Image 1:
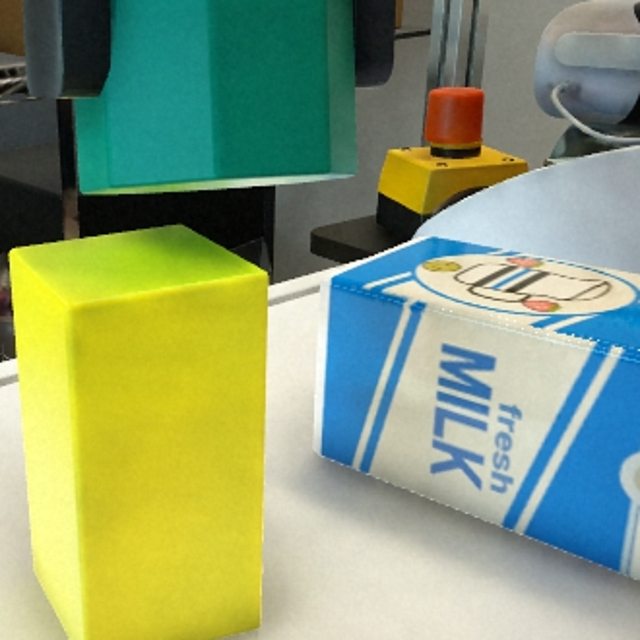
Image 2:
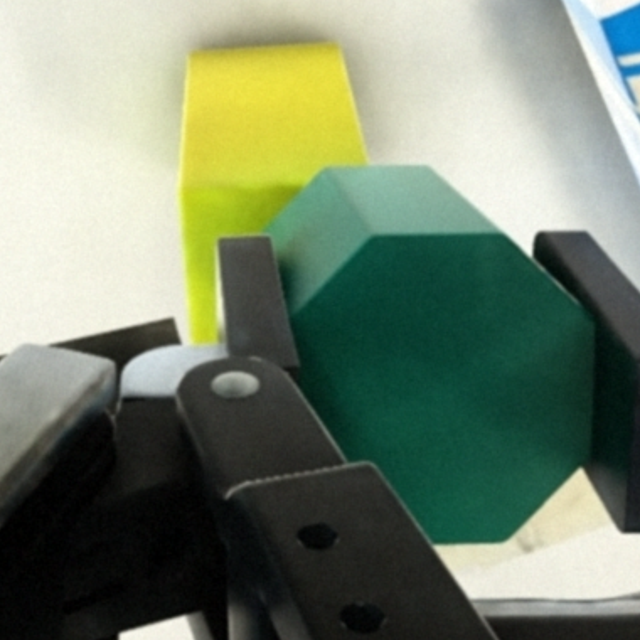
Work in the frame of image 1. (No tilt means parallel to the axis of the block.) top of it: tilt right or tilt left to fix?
right
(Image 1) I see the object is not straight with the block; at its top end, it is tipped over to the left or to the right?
It is tipped to the left.
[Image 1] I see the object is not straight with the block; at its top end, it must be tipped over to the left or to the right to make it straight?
It must be tipped to the right.
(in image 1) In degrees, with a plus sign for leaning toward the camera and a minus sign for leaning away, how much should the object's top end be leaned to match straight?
+15°
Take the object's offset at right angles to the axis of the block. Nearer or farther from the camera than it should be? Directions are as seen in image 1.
farther
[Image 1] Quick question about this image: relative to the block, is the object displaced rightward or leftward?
It's displaced rightward.
